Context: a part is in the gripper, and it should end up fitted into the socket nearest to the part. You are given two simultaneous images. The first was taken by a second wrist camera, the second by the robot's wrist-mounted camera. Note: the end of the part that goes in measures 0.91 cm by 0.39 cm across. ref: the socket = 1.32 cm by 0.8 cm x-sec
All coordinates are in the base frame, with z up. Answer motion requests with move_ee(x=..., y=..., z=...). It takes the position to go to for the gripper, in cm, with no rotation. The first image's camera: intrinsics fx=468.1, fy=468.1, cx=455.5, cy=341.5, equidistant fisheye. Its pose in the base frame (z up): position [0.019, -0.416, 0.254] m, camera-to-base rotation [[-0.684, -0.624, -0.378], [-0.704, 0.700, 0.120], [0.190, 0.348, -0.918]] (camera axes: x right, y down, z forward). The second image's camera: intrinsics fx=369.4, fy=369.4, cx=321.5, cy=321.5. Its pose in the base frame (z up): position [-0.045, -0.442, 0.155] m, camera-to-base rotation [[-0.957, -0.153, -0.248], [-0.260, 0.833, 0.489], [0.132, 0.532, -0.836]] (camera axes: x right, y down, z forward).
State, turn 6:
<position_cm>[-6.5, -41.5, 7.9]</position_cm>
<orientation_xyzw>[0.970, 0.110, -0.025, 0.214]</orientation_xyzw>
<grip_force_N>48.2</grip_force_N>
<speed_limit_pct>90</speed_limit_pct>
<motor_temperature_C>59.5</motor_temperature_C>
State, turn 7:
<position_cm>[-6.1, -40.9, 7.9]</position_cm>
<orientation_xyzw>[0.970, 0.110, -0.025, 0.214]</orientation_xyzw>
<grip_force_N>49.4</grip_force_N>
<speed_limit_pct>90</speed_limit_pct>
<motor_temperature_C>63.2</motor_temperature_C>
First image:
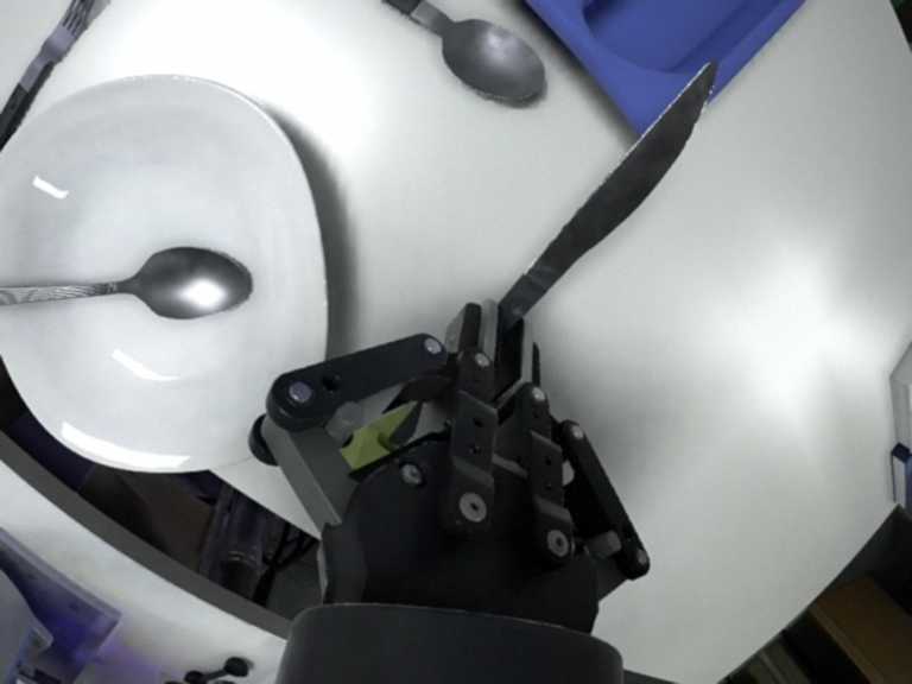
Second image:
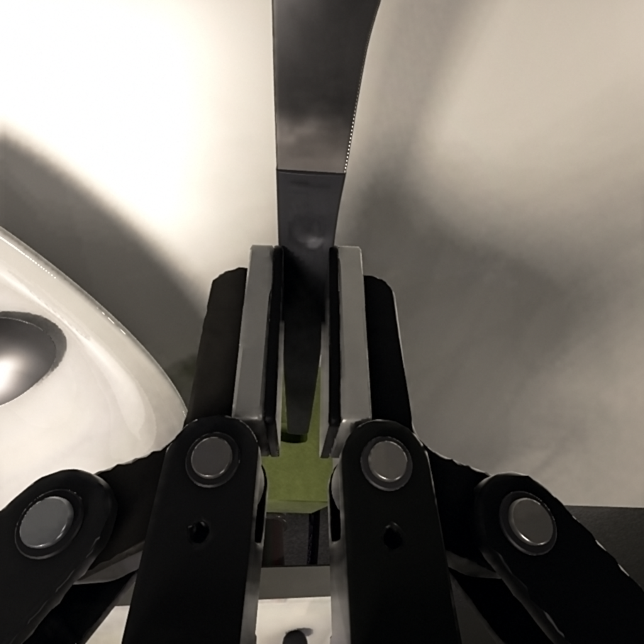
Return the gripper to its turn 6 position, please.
move_ee(x=-6.5, y=-41.5, z=7.9)
